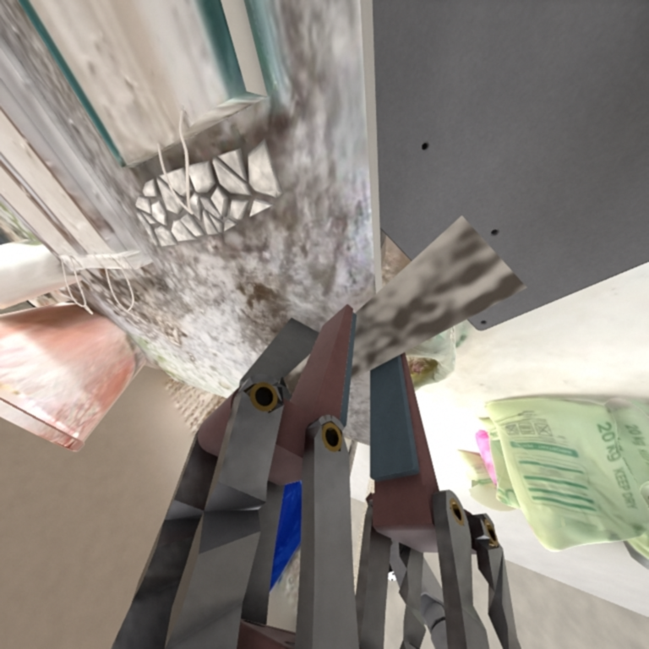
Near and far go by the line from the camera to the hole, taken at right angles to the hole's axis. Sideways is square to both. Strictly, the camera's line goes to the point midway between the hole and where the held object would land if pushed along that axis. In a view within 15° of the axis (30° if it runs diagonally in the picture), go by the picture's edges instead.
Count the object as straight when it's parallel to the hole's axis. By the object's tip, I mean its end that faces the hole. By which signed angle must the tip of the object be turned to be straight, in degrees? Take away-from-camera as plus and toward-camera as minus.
+10°
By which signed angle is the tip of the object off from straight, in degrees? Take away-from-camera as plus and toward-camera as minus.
-10°
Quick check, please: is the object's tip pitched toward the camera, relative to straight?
Yes
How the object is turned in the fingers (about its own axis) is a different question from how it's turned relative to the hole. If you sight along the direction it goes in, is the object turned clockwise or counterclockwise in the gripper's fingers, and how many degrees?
Clockwise, 22 degrees
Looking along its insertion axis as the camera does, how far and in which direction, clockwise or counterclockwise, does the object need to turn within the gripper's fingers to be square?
It needs to turn 22° counterclockwise in the fingers.
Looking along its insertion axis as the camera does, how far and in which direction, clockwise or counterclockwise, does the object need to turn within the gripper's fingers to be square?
It needs to turn 22° counterclockwise in the fingers.
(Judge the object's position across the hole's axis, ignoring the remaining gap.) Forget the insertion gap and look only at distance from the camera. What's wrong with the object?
Too close to the camera.
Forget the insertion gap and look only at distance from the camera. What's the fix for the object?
Move it away from the camera.
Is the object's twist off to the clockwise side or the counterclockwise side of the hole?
clockwise
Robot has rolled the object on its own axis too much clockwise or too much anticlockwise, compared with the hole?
clockwise
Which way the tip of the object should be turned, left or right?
It should be turned to the right.
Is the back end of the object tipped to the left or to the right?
right
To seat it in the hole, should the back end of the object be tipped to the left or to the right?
left
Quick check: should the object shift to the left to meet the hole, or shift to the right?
It should shift to the right.
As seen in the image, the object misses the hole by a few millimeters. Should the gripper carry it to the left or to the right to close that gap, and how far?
To the right, 3.1 mm
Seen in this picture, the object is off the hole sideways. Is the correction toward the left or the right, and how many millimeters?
Toward the right, 3.1 mm
